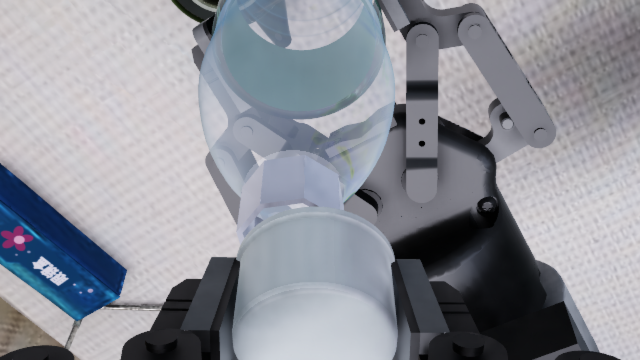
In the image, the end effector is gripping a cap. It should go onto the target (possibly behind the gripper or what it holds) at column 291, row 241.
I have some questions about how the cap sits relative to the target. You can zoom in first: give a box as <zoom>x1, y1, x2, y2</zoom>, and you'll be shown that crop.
<zoom>160, 60, 460, 360</zoom>
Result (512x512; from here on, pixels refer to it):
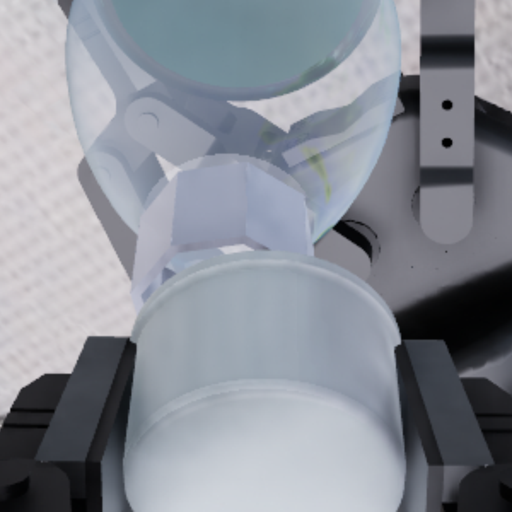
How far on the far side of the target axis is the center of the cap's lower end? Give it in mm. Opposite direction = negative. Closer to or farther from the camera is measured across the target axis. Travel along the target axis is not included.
-9.2
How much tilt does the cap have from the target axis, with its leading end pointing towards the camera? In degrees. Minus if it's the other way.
1
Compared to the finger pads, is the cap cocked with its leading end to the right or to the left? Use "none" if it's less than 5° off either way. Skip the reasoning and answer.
none
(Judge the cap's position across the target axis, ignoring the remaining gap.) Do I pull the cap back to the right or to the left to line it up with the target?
left
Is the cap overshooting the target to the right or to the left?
right
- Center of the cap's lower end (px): (265, 353)
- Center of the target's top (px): (225, 310)
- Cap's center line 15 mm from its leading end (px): (264, 443)
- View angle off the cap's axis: 44°
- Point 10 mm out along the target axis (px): (223, 359)
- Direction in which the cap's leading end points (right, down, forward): [0.00, -0.61, 0.79]
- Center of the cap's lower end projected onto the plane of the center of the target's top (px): (265, 260)
